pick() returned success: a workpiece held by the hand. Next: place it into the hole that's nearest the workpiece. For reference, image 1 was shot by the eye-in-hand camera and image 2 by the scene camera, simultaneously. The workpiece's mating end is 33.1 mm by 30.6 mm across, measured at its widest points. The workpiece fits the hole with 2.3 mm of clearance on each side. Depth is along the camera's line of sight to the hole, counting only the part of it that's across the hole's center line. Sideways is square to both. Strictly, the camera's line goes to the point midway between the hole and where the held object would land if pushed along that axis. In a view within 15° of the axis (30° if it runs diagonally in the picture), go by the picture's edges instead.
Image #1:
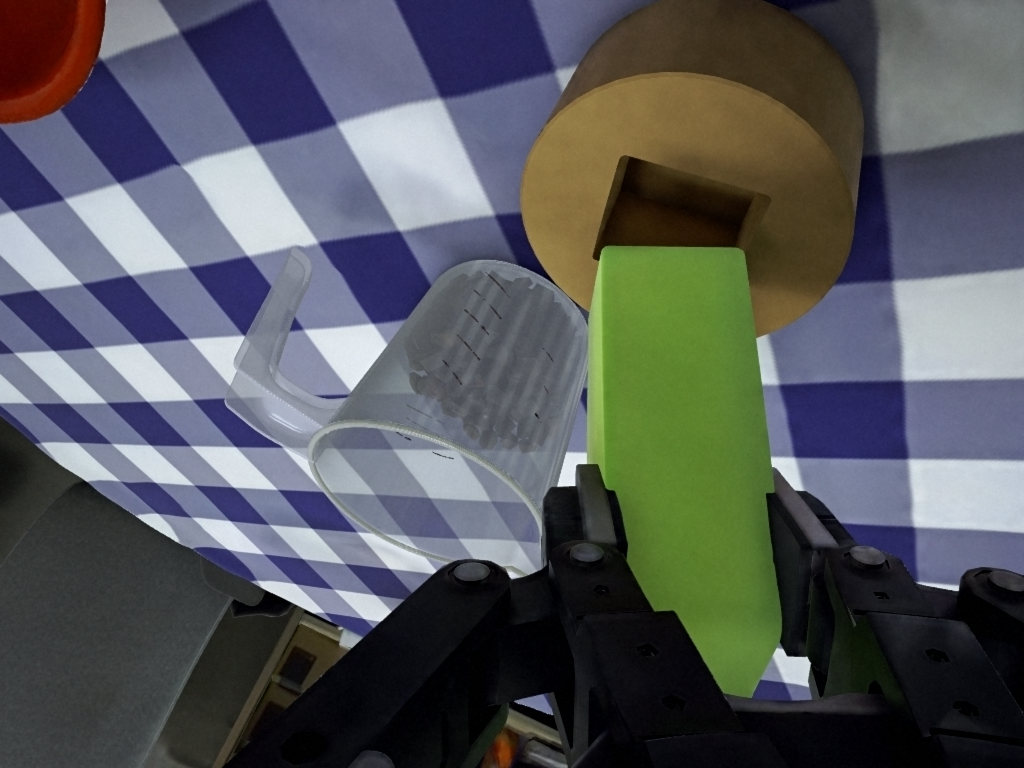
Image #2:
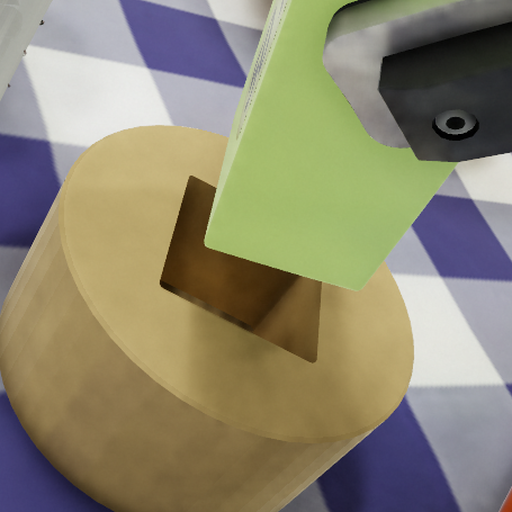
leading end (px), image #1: (661, 277)
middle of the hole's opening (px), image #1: (675, 230)
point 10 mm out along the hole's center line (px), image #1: (666, 255)
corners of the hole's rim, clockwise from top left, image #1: (618, 151), (772, 196), (725, 300), (591, 258)
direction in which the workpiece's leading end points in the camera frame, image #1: [0.02, -0.91, 0.42]
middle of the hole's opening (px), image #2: (249, 264)
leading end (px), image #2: (292, 206)
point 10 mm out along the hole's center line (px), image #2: (274, 233)
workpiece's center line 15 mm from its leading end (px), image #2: (315, 163)
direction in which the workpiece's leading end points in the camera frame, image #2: [-0.16, 0.43, 0.89]
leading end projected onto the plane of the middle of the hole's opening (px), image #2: (247, 264)
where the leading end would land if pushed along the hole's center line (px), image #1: (675, 232)

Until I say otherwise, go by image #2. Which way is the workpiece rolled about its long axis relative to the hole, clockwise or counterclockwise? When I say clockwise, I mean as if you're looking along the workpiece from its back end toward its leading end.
counterclockwise

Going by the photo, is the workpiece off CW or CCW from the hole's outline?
It's off 3° CCW.

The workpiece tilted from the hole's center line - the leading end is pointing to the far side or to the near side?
far side

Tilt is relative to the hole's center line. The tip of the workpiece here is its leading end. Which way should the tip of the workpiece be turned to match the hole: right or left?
Left

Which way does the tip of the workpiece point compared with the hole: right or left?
Right

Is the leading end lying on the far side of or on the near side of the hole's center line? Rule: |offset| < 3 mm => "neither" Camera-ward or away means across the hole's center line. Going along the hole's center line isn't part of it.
neither
